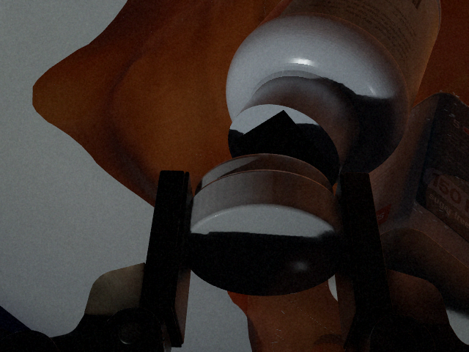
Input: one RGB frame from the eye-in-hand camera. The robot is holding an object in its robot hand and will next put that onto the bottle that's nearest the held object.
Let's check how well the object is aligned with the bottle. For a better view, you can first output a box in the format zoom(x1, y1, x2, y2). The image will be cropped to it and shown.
zoom(120, 60, 380, 320)
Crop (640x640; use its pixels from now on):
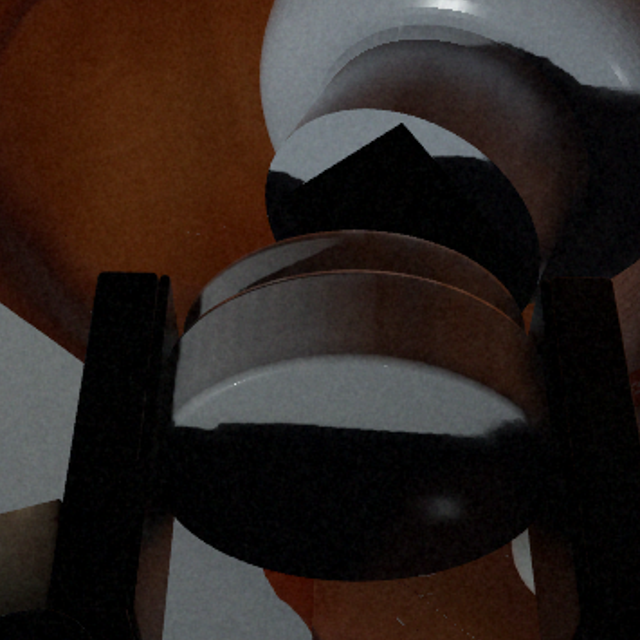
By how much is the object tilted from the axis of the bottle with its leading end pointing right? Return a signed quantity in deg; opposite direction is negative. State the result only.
-23
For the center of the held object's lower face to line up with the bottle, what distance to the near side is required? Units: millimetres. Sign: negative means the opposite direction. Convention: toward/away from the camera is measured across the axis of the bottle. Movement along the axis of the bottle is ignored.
6
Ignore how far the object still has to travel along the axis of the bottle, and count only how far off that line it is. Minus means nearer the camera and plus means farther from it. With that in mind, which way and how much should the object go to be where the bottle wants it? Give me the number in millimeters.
-6 mm
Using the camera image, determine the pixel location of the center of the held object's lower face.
[353, 349]
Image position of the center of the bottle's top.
[397, 235]
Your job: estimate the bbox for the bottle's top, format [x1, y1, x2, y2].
[265, 108, 540, 345]
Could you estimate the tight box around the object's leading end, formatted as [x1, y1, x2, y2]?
[182, 230, 525, 446]
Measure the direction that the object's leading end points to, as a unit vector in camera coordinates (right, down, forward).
[0.04, -0.75, 0.66]
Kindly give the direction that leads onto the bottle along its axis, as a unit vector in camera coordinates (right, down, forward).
[0.42, -0.62, 0.66]
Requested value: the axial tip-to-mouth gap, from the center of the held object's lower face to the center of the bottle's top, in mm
12
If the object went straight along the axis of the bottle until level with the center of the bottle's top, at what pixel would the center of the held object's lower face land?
[393, 279]
